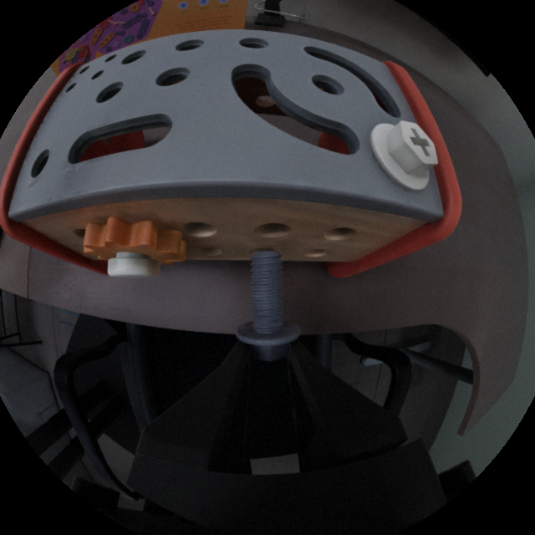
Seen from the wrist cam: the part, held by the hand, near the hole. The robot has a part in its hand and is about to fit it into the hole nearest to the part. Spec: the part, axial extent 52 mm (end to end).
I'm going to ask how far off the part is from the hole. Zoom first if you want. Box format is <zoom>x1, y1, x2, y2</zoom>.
<zoom>150, 190, 370, 410</zoom>
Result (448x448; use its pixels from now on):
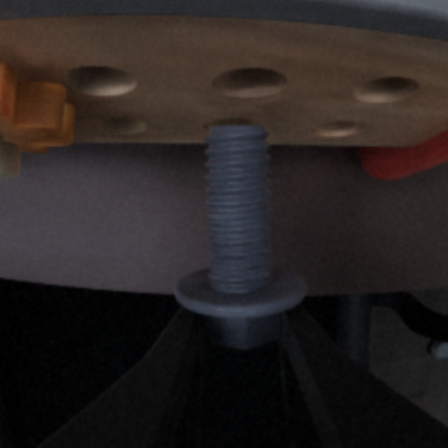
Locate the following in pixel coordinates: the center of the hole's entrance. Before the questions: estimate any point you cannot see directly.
(249, 83)
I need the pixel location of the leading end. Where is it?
(239, 126)
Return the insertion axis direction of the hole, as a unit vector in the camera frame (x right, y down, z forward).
[-0.02, -0.97, 0.22]
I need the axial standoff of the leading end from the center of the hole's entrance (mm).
8 mm
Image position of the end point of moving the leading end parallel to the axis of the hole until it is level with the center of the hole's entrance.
(238, 94)
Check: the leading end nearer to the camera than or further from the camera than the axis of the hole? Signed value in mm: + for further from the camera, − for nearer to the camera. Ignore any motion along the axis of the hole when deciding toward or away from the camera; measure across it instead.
+6
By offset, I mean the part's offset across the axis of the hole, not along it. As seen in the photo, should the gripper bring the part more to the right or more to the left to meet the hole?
It should bring it more to the right.
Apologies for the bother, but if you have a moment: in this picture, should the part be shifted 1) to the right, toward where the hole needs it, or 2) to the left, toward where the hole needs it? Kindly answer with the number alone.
1
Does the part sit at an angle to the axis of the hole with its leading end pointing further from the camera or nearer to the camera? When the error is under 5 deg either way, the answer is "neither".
Nearer
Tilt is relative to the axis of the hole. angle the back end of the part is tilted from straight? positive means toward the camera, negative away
-15°
